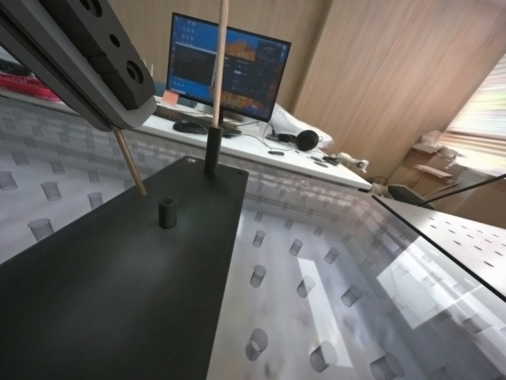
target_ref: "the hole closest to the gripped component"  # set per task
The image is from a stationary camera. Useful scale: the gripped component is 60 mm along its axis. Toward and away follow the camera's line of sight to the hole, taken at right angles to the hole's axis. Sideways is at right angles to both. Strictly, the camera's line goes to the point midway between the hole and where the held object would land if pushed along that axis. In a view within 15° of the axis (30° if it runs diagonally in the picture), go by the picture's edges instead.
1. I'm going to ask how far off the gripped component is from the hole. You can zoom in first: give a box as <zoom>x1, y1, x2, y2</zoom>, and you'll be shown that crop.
<zoom>100, 120, 200, 220</zoom>
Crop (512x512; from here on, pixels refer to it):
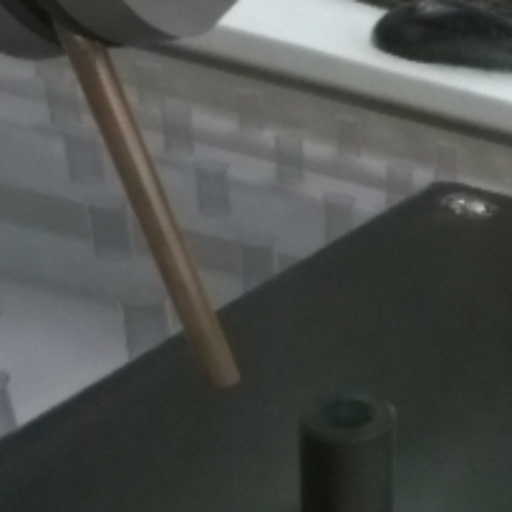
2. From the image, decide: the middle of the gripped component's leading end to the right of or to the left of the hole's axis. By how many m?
0.0093 m left
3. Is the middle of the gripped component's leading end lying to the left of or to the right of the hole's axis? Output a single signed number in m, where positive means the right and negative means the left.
-0.0093
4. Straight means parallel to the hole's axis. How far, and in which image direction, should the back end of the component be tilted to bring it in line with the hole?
15° to the right
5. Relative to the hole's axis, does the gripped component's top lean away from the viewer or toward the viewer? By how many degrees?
17° away
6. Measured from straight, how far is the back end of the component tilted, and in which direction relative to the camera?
17°, away from the camera
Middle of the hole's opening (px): (348, 413)
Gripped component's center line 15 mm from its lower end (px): (155, 215)
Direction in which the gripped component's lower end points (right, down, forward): [0.12, 0.92, 0.36]
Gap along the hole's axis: 0.0016 m
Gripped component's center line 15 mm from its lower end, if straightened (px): (210, 224)
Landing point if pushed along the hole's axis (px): (226, 399)
